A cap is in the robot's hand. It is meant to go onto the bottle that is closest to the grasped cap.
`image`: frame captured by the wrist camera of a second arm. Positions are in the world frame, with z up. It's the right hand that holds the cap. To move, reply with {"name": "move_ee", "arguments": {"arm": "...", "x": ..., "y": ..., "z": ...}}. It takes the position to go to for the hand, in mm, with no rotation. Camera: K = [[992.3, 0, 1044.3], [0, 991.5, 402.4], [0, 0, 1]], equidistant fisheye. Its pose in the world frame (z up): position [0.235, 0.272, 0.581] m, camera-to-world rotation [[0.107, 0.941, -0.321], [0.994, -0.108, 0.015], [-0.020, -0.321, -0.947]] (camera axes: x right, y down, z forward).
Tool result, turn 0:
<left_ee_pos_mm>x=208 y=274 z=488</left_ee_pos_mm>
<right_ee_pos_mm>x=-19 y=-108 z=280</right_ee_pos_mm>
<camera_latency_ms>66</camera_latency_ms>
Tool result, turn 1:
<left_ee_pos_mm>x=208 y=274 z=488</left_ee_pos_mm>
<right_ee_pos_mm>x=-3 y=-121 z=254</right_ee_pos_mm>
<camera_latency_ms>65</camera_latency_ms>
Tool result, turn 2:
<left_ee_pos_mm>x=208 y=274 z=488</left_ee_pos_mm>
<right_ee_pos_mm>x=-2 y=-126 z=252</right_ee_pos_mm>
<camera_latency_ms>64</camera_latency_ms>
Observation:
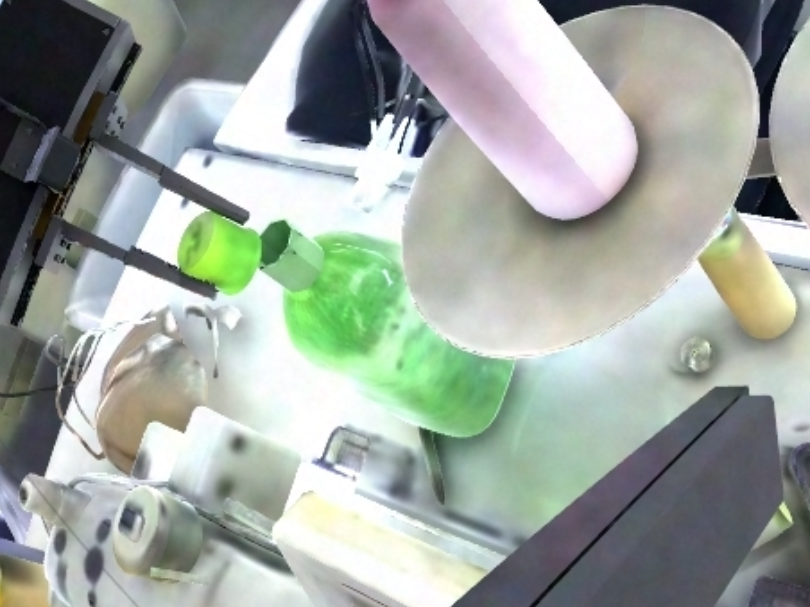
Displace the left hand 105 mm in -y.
{"name": "move_ee", "arguments": {"arm": "left", "x": 208, "y": 169, "z": 488}}

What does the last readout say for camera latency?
64 ms
